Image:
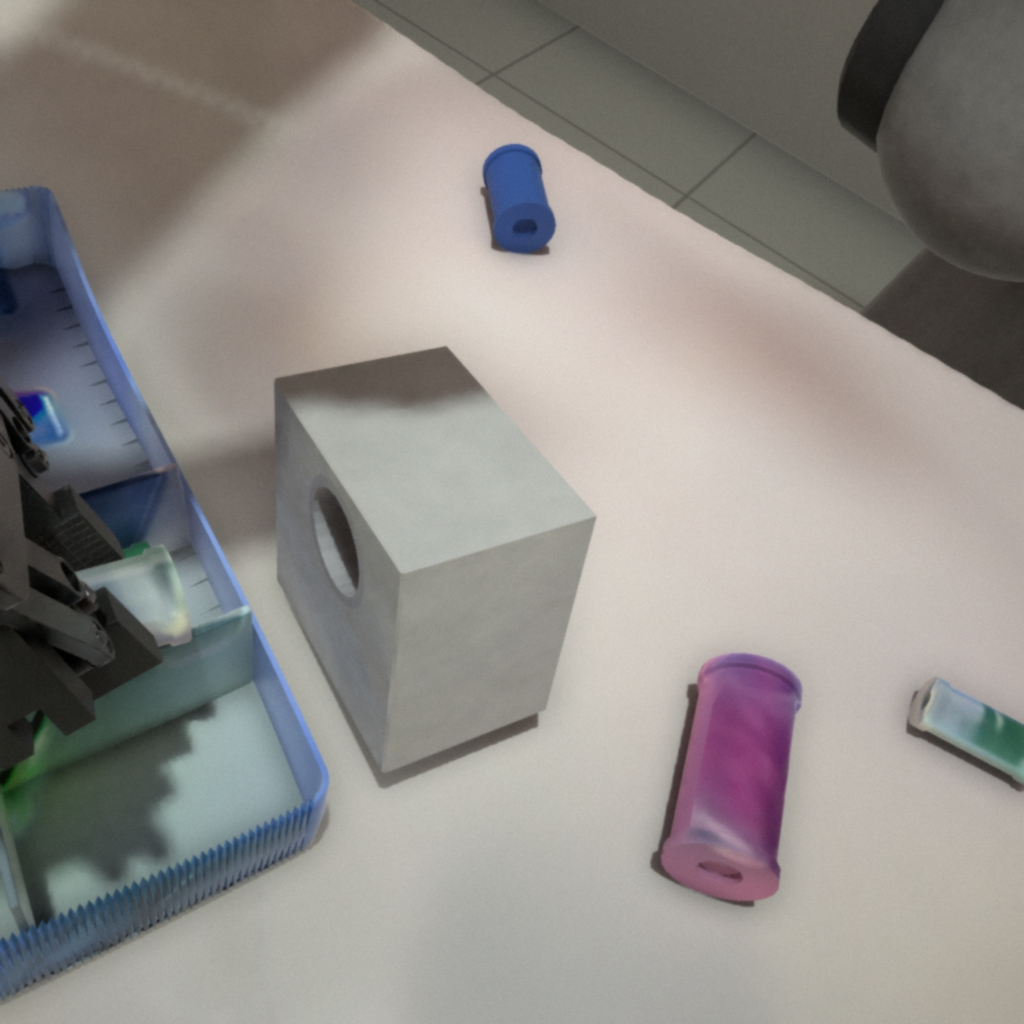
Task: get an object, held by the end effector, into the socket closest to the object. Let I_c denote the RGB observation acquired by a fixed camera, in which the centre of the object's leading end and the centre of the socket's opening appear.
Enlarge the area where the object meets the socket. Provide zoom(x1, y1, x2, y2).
zoom(110, 250, 530, 670)
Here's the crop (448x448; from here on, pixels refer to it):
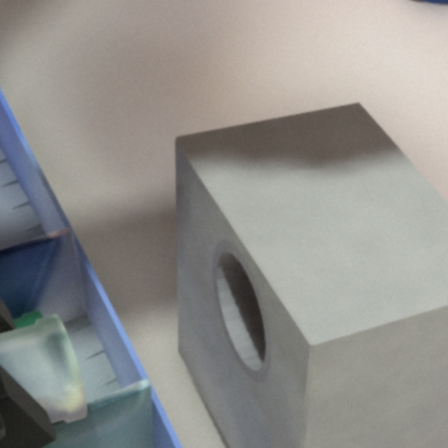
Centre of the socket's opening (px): (240,311)
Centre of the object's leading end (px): (69,365)
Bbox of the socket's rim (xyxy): [216, 251, 265, 370]
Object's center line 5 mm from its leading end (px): (40,374)
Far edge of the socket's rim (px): (223,316)
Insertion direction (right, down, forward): [0.85, -0.24, 0.46]
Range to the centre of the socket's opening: 21.1 cm
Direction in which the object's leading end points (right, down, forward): [0.85, -0.25, 0.45]
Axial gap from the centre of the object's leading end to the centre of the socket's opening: 33.6 mm
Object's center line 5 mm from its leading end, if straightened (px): (40,373)
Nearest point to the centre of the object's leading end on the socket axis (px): (64,359)
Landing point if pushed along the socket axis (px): (247,316)

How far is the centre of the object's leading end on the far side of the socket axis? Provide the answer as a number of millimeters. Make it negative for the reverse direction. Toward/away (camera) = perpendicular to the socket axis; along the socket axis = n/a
-3.6

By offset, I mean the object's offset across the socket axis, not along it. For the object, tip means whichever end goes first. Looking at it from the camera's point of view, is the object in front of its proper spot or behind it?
front

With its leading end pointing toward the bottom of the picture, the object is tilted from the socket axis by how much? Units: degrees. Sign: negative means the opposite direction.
-0.7

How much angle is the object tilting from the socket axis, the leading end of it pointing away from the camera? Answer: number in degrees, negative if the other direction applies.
-0.5
